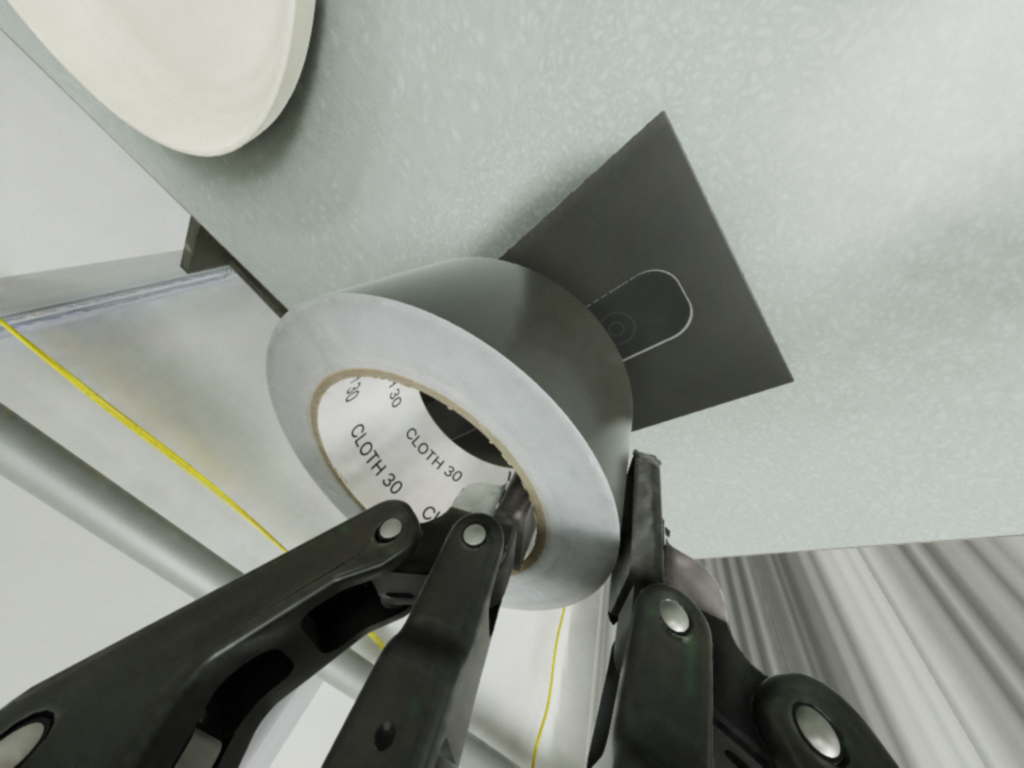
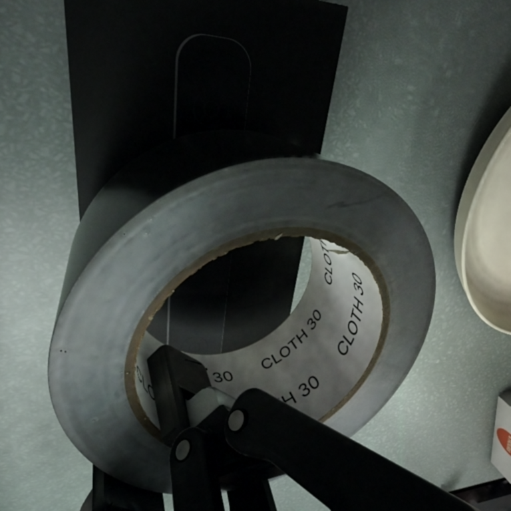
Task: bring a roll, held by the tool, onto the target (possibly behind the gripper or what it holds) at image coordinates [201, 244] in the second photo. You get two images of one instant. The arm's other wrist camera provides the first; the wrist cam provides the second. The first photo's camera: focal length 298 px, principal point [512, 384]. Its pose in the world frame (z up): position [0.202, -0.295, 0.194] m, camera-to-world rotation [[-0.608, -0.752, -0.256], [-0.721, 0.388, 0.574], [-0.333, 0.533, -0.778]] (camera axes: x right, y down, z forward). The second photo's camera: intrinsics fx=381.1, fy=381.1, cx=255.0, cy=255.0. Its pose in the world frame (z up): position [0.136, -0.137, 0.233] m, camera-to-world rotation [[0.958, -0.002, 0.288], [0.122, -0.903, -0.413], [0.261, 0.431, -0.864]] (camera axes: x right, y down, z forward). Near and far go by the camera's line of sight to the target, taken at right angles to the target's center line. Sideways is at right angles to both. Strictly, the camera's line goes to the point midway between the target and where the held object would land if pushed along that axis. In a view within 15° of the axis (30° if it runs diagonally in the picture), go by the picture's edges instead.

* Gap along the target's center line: 24.9 mm
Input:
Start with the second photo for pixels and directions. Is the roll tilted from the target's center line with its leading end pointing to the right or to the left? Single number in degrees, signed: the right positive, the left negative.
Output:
-4
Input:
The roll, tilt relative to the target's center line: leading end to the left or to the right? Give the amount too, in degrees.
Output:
Left, 4°
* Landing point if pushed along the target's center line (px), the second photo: [216, 252]
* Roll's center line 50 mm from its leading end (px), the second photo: [271, 357]
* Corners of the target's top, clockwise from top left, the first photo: [356, 386], [664, 105], [798, 382], [456, 487]
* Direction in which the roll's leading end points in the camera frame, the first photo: [0.38, -0.49, 0.79]
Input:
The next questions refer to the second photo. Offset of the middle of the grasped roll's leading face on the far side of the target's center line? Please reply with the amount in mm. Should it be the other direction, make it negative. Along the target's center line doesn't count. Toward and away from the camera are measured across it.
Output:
6.0
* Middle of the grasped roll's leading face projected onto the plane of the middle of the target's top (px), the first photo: [509, 371]
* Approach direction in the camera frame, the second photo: [-0.26, -0.43, 0.86]
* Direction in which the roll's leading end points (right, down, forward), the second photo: [-0.33, -0.42, 0.85]
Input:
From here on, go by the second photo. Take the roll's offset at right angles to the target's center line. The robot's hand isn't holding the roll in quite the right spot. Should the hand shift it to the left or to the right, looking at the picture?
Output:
It should shift it to the left.
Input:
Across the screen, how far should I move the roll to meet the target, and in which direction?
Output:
5.0 mm to the left
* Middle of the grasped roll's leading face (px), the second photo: [226, 278]
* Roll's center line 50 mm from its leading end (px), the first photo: [417, 487]
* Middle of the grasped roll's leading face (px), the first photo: [489, 400]
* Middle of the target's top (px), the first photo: [512, 384]
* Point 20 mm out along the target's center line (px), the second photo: [208, 264]
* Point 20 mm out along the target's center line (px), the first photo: [497, 408]
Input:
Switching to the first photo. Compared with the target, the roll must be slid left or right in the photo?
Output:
Right
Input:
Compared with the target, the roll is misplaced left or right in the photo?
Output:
Left
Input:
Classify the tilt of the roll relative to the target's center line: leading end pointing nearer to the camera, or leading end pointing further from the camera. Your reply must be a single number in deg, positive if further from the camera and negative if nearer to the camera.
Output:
1
